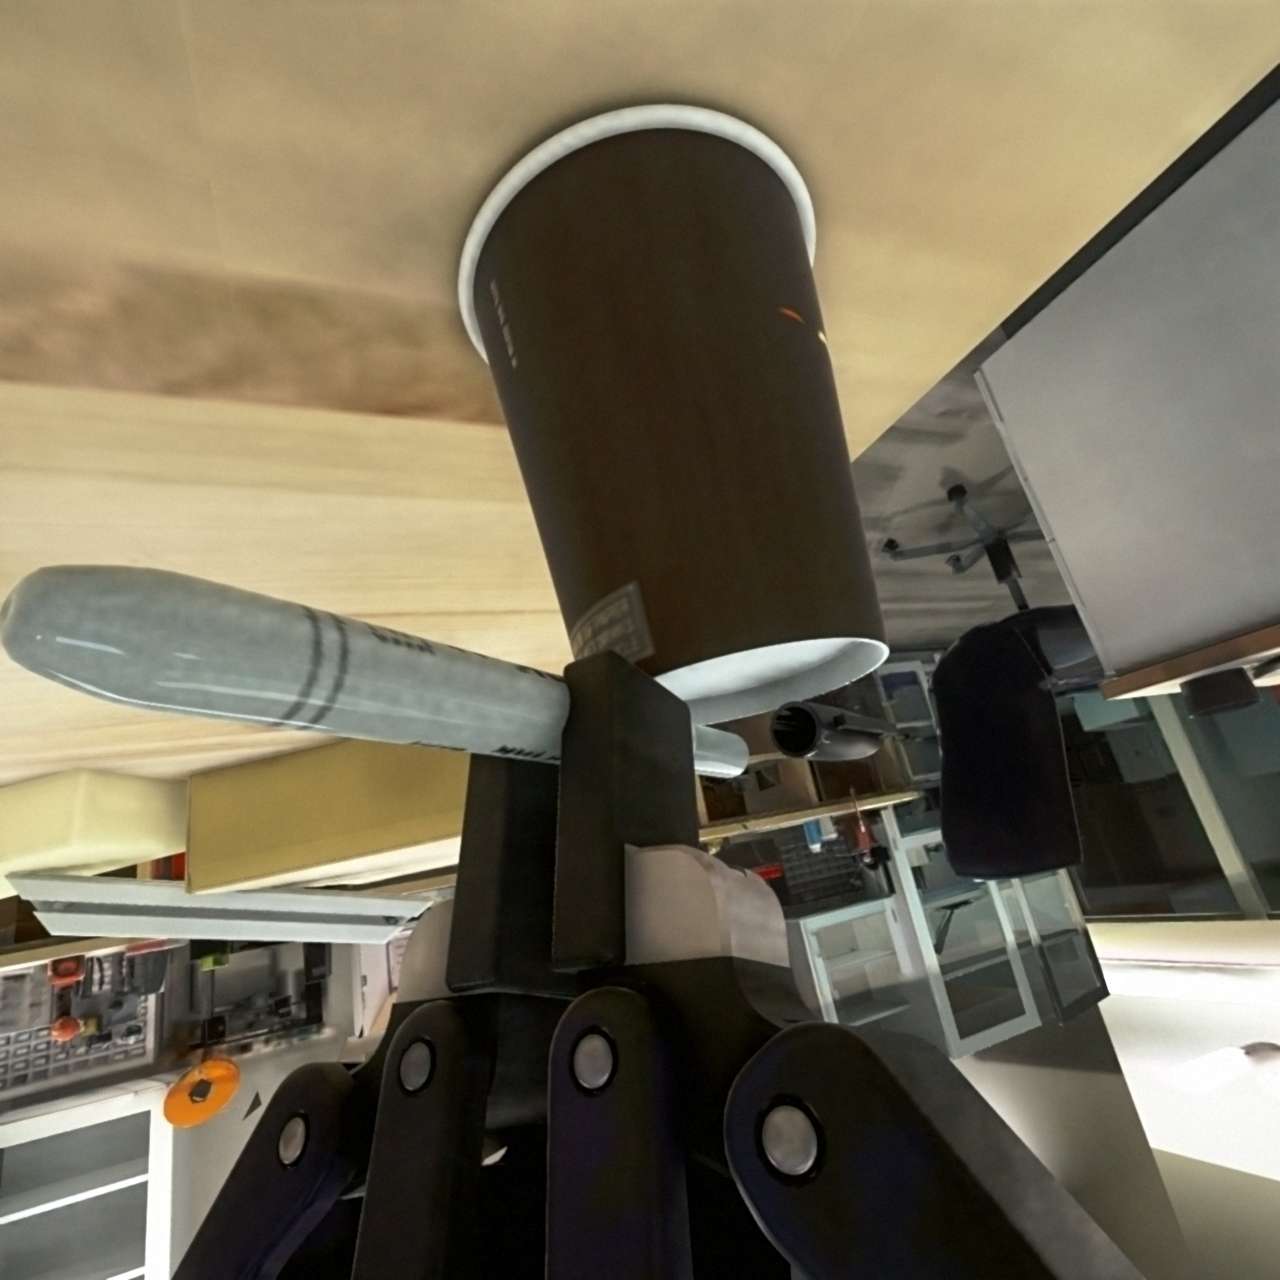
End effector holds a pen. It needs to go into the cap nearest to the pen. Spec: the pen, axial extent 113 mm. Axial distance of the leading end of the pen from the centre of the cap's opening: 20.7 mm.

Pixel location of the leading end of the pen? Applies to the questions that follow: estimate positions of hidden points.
x=728, y=755
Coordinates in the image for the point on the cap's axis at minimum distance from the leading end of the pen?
x=749, y=723
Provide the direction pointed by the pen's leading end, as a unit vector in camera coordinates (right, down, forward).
[0.52, 0.22, 0.82]
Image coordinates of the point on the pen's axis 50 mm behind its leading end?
x=582, y=726
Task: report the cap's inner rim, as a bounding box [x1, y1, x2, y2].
[773, 706, 816, 752]
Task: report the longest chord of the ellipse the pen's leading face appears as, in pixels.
45 px
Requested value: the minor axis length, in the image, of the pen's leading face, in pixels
40 px
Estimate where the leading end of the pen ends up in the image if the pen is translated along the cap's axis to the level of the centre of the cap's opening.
x=775, y=757
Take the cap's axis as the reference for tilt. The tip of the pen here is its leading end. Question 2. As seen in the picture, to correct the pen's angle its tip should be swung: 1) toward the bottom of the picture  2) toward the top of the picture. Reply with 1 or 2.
2
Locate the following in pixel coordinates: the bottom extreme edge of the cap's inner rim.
x=793, y=752
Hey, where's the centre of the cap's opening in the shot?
x=794, y=729
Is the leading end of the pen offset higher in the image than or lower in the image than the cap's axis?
lower
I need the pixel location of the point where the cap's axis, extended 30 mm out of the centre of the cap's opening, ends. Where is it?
x=725, y=720
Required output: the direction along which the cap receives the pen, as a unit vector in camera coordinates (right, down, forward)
[0.61, 0.16, 0.77]
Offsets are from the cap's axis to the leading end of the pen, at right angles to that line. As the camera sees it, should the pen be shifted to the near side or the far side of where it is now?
the near side
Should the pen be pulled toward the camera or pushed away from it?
pulled
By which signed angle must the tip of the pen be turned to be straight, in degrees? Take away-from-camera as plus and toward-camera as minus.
-6°
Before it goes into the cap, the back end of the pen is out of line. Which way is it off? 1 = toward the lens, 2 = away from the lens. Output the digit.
1
